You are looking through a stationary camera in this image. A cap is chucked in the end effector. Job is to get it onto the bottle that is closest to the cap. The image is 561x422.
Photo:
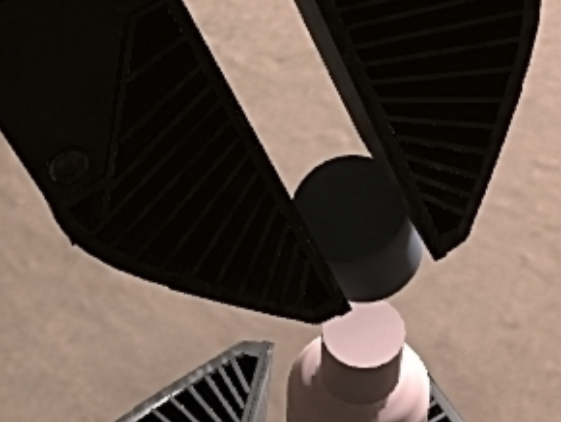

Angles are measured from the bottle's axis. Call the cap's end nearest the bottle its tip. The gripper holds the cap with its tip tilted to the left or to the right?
The tip is tilted to the right.

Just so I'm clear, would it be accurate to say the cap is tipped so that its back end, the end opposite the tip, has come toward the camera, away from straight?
Yes

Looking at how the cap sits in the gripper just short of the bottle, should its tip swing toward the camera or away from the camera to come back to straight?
Its tip should swing 8° toward the camera.

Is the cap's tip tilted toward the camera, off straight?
No.

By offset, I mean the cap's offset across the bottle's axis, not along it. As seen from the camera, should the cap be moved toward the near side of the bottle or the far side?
near

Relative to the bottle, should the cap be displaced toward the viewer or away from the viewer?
Toward the viewer

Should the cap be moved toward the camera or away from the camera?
toward the camera
